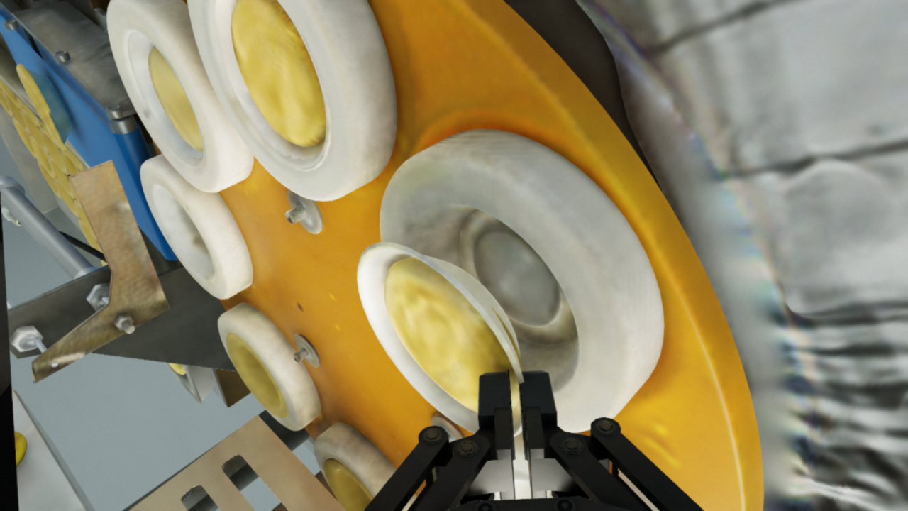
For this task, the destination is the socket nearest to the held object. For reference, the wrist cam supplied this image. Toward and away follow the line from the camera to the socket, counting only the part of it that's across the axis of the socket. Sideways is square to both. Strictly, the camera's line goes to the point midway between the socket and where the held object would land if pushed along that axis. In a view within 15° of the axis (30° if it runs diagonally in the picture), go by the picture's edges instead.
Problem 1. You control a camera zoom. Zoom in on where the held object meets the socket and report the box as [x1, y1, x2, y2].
[320, 101, 730, 511]
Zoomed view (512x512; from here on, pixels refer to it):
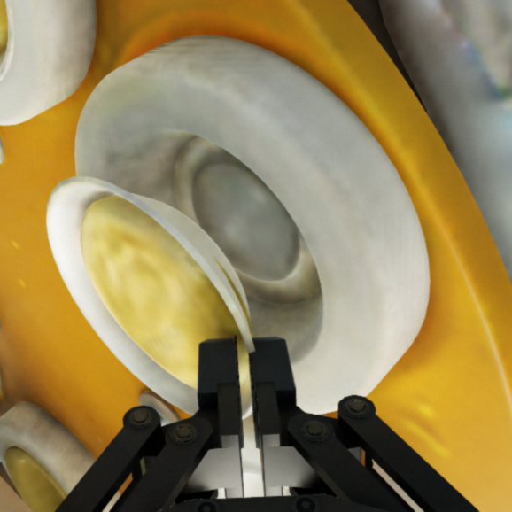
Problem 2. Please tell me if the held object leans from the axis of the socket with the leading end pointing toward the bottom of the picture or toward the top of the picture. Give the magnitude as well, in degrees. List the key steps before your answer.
Leading end at [181, 273]
10 mm back along its center line: [154, 295]
If it were straight, that would be at [154, 293]
The difference has a component of 1.5 px toward the bottom of the picture
At about 3.89 px/mm, that's 1.5 / 3.89 = 0.4 mm
Its back end leans asin(0.4 / 10) = 2° that way, so its leading end points toward the top of the picture
=> 2° up
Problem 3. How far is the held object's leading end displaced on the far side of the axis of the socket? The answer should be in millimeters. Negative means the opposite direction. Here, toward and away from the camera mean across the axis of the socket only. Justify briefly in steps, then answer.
Leading end at [181, 273], socket at [208, 253]
Gap along the axis ≈ 4.4 mm
Pushed straight in, it lands at [192, 264]
Its miss has a component of 19.5 px to the far side
Scale that way ≈ 2.06 px/mm
Offset = 19.5 / 2.06 = 9.5 mm
=> 9.5
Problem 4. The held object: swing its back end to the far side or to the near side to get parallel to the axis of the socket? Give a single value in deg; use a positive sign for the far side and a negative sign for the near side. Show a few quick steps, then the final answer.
If it were straight, the held object would be seen about 59° from end-on
It's seen about 62° from end-on
Its back end leans 62 - 59 = 3° to the far side, so its leading end points to the near side
=> -3
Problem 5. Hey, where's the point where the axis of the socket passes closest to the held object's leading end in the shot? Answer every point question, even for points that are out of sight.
[196, 262]
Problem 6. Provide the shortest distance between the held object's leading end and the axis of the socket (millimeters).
9.5
